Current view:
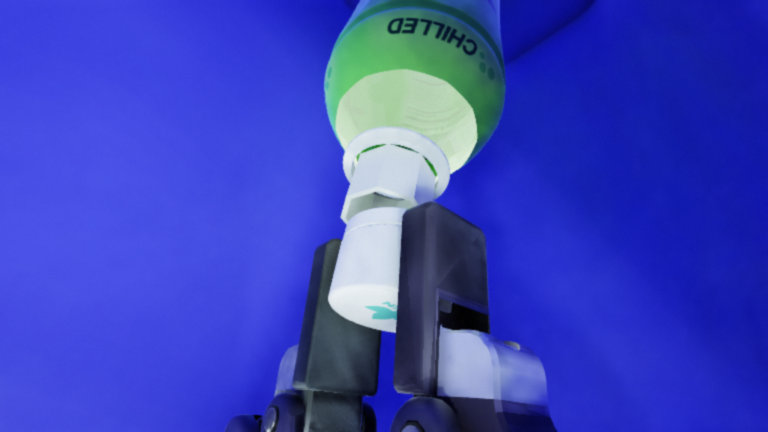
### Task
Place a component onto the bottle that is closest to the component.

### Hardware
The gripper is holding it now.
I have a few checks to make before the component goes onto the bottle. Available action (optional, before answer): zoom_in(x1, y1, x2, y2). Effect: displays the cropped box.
zoom_in(320, 160, 550, 390)
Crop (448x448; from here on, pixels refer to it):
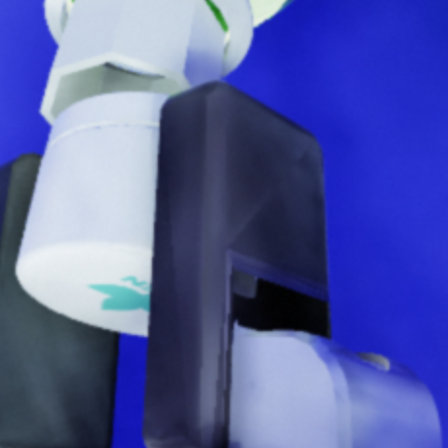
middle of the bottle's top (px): (125, 116)
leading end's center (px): (158, 153)
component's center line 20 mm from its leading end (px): (135, 294)
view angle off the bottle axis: 51 deg
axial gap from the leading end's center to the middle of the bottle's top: 4.1 mm
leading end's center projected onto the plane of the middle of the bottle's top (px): (163, 130)
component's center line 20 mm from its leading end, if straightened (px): (134, 286)
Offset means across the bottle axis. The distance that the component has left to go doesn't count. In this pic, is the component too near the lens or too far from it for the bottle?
Too far
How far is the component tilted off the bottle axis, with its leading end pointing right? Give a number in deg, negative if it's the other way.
-1
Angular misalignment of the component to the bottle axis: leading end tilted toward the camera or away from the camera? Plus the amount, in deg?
toward, 7 deg
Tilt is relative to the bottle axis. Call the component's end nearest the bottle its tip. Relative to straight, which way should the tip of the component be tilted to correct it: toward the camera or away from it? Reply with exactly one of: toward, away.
away
